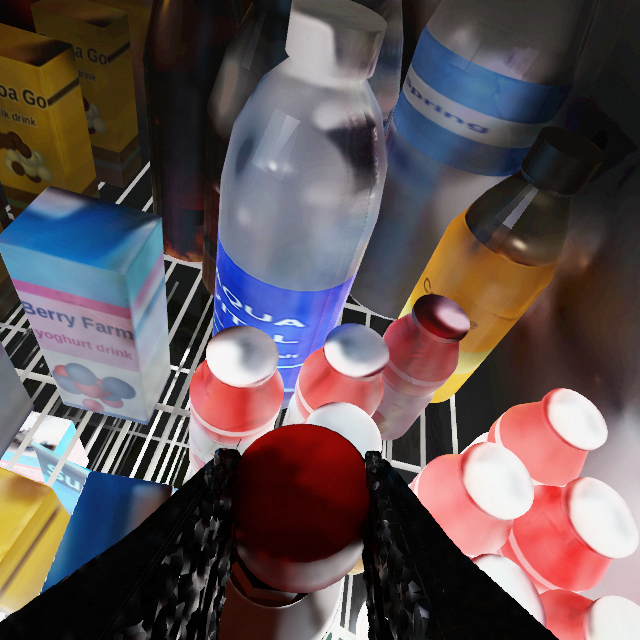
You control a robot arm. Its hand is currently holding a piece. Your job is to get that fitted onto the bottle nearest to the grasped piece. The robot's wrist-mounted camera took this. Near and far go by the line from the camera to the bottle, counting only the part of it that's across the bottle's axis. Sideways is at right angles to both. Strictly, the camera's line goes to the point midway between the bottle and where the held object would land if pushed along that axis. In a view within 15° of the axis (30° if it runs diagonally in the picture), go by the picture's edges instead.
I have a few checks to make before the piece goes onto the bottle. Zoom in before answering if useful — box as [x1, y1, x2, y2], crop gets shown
[170, 370, 440, 640]
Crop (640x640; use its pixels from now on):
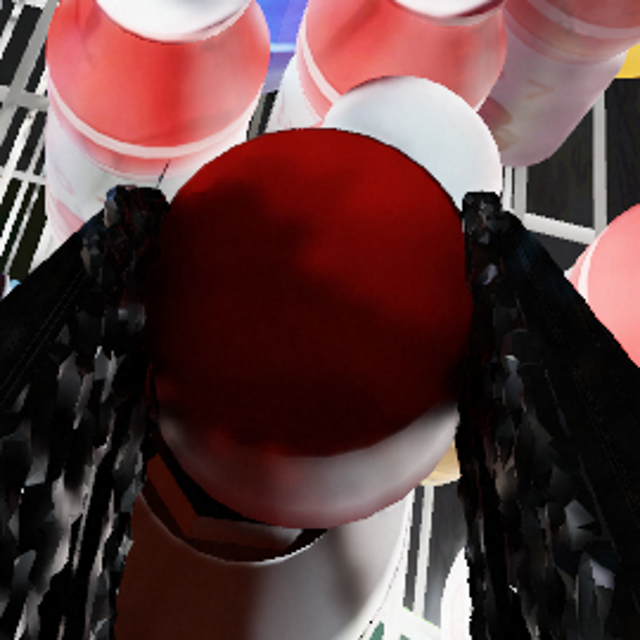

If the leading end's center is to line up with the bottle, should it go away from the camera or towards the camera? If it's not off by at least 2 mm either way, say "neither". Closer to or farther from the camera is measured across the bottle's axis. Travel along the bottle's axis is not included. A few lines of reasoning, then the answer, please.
Leading end at [311, 344], bottle at [267, 383]
Gap along the axis ≈ 5.2 mm
Pushed straight on, it lands at [302, 360]
Its miss has a component of 38.0 px away from the camera
Scale that way ≈ 10.56 px/mm
Offset = 38.0 / 10.56 = 3.6 mm
Answer: towards

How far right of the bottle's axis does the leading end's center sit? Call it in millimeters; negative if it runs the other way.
1.8

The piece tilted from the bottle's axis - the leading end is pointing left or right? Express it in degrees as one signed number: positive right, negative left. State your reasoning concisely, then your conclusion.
Leading end at [311, 344]
10 mm back along its center line: [311, 299]
If it were straight, that would be at [332, 309]
The difference has a component of 23.1 px left
At about 11.49 px/mm, that's 23.1 / 11.49 = 2.0 mm
Its top leans asin(2.0 / 10) = 12° that way, so its leading end points right
Answer: 12

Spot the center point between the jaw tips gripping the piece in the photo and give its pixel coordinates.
[314, 247]

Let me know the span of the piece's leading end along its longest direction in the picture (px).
335 px

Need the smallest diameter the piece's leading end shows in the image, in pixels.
324 px

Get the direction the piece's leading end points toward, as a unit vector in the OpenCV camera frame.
[-0.03, 0.71, 0.71]
